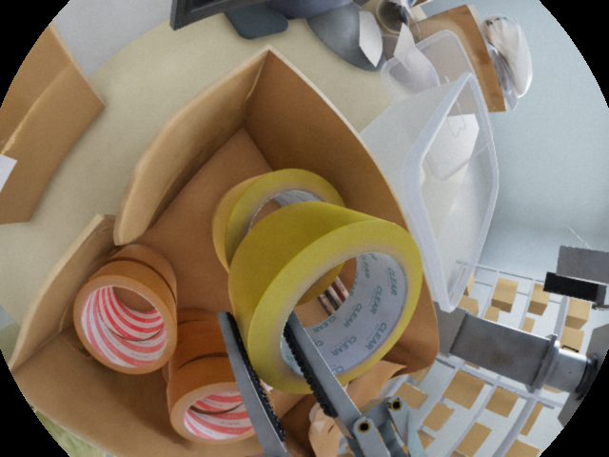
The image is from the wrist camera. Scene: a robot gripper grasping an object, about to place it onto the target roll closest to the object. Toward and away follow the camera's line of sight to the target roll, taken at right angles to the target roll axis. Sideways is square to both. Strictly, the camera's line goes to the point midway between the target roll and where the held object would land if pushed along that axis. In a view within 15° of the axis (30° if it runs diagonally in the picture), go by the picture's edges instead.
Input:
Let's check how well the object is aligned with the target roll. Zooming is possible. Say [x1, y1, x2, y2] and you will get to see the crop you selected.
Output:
[140, 110, 420, 390]
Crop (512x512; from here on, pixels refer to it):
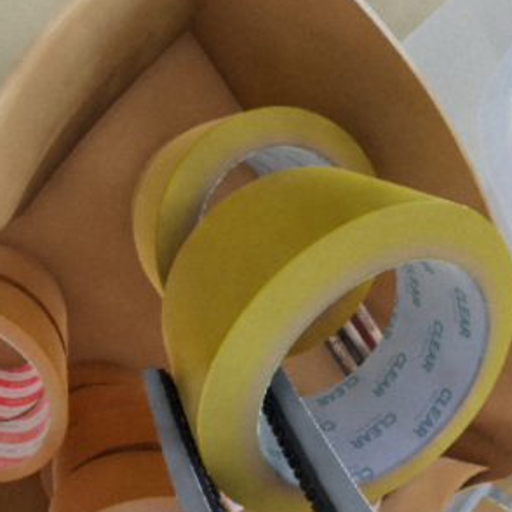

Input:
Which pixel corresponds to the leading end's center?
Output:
(305,308)

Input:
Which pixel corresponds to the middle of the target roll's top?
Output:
(286,240)

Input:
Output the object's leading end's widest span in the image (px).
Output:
277 px

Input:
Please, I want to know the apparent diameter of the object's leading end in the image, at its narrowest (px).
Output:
227 px

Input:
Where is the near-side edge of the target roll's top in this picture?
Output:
(169,178)

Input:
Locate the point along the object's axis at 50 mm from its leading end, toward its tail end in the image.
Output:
(372,373)

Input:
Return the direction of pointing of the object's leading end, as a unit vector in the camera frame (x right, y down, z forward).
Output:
[-0.42, -0.24, 0.87]

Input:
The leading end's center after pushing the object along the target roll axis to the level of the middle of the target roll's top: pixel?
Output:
(278,293)

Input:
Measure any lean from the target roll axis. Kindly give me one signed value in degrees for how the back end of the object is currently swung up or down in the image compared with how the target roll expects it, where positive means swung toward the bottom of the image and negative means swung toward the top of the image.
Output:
+9°

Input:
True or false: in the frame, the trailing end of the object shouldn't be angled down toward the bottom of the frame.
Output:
True

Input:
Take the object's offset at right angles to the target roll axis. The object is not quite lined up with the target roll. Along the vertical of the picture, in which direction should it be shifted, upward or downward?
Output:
Upward

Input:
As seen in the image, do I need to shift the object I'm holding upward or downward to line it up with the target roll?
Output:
upward

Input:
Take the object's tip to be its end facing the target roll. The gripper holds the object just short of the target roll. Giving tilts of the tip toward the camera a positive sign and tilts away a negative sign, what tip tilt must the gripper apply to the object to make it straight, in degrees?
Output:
+2°

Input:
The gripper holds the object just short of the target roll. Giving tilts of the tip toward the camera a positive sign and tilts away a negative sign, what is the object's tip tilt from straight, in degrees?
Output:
-2°

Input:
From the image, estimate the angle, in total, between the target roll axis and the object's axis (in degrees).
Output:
9°
